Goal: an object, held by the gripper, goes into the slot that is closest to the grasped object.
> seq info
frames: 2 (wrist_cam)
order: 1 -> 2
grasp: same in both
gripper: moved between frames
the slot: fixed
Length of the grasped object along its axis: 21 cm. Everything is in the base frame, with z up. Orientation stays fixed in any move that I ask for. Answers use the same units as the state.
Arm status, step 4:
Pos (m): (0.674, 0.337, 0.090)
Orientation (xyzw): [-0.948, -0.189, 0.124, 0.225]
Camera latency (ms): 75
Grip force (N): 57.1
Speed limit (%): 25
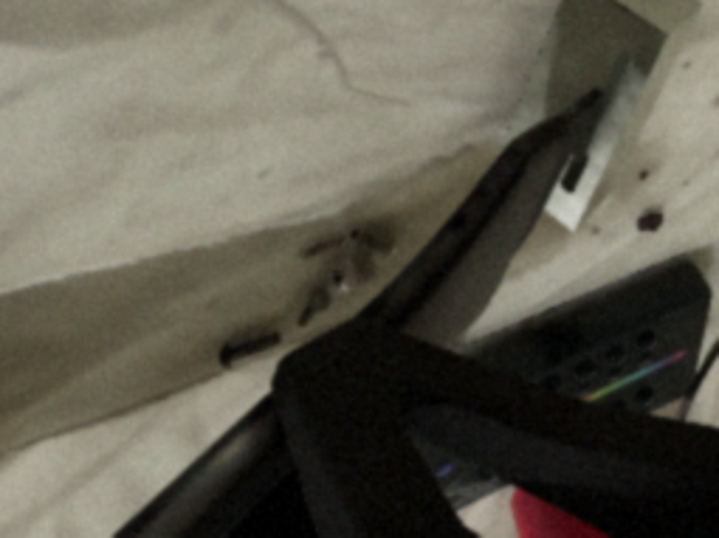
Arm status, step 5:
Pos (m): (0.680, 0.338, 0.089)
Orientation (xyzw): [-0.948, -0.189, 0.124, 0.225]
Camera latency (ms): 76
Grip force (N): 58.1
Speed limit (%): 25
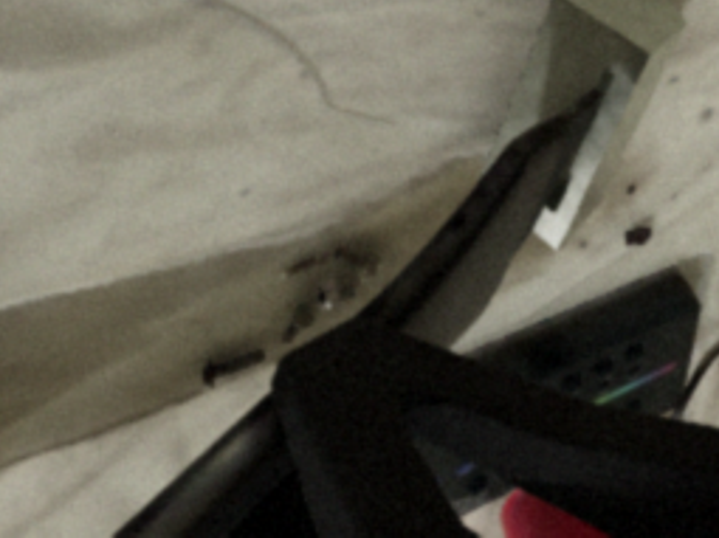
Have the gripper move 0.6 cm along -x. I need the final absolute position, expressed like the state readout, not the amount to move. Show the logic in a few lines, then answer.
Now at (0.680, 0.338, 0.089)
Move by (-0.006, 0.000, 0.000)
x: 0.680 - 0.006 = 0.674
y: 0.338 + 0.000 = 0.338
z: 0.089 + 0.000 = 0.089
=> (0.674, 0.338, 0.089)

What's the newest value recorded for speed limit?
25%
